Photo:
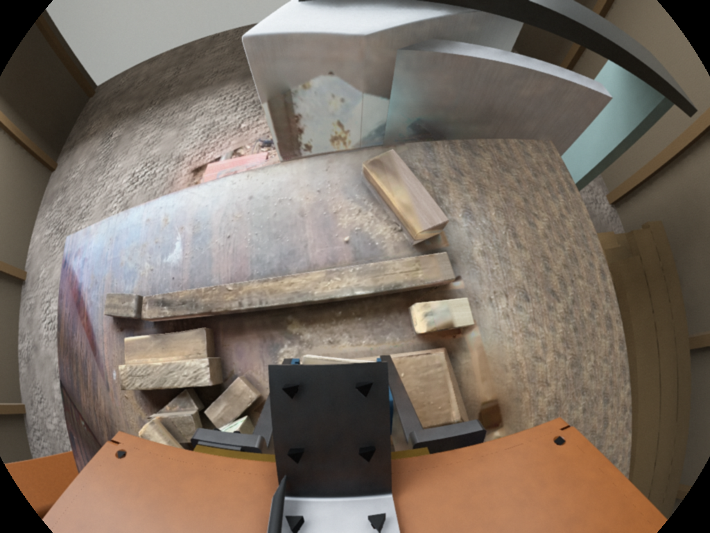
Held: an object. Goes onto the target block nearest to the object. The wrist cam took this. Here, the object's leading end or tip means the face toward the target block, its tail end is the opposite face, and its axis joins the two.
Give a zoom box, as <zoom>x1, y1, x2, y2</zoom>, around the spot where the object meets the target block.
<zoom>140, 100, 550, 510</zoom>
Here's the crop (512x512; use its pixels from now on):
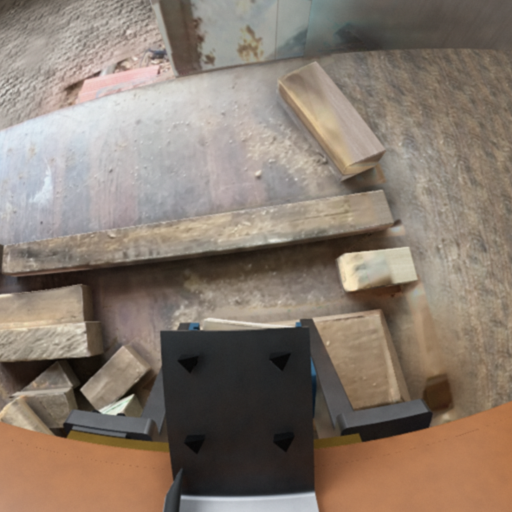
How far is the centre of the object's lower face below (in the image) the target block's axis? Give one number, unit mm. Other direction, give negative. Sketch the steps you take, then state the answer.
Leading end at x=249, y=346, target block at x=292, y=376
Gap along the axis ≈ 16.5 mm
Pushed straight on, it lands at x=250, y=343
Its miss has a component of 33.0 px up in the image
Scale that way ≈ 1.79 px/mm
Offset = 33.0 / 1.79 = 18.4 mm
=> -18.4
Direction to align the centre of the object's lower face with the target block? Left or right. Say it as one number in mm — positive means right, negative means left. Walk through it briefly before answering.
Leading end at x=249, y=346, target block at x=292, y=376
Gap along the axis ≈ 16.5 mm
Pushed straight on, it lands at x=250, y=343
Its miss has a component of 41.6 px left
Scale that way ≈ 1.86 px/mm
Offset = 41.6 / 1.86 = 22.4 mm
=> 22.4
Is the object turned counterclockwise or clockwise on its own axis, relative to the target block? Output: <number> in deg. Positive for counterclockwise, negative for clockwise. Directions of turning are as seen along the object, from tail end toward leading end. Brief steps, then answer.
Across its leading end, its midline runs from x=205, y=341 to x=293, y=350
Matched to the target block, that would run from x=205, y=349 to x=293, y=342
So it's rolled about 11° clockwise
=> -11
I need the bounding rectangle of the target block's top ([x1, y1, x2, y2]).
[179, 314, 402, 431]
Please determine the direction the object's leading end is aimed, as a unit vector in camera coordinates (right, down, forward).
[-0.03, 0.28, 0.96]
